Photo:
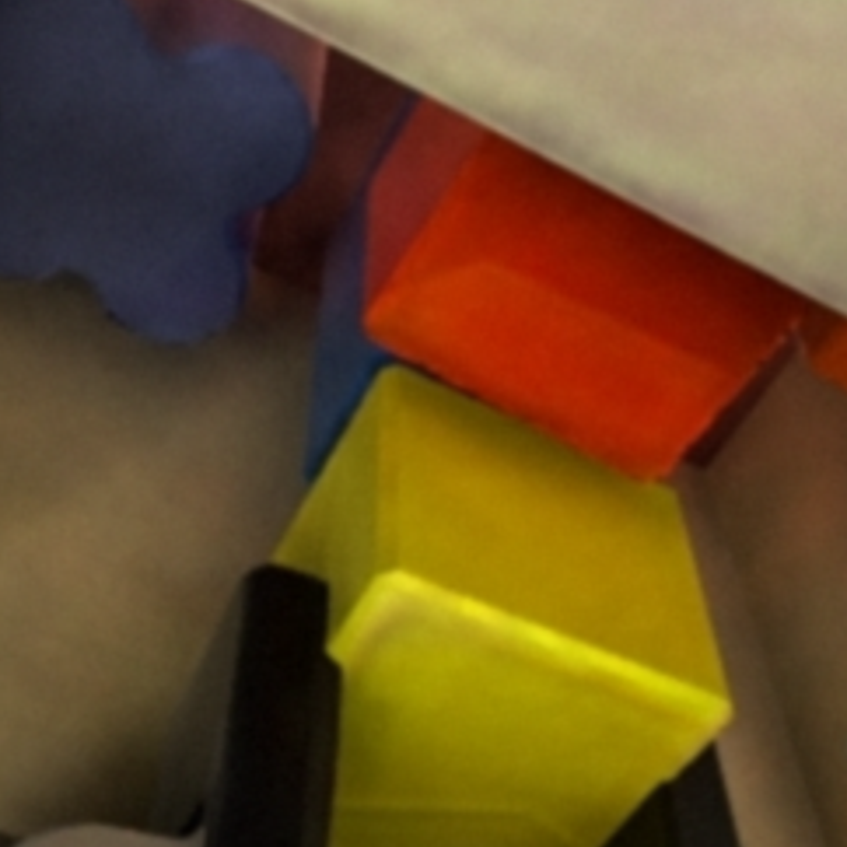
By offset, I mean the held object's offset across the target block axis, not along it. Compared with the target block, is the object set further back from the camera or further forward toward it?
Further forward

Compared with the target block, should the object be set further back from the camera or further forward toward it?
Further back

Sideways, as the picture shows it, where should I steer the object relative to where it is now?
Further right

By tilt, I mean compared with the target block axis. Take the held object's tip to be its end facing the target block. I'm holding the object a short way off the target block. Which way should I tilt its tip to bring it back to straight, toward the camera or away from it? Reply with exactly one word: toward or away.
away
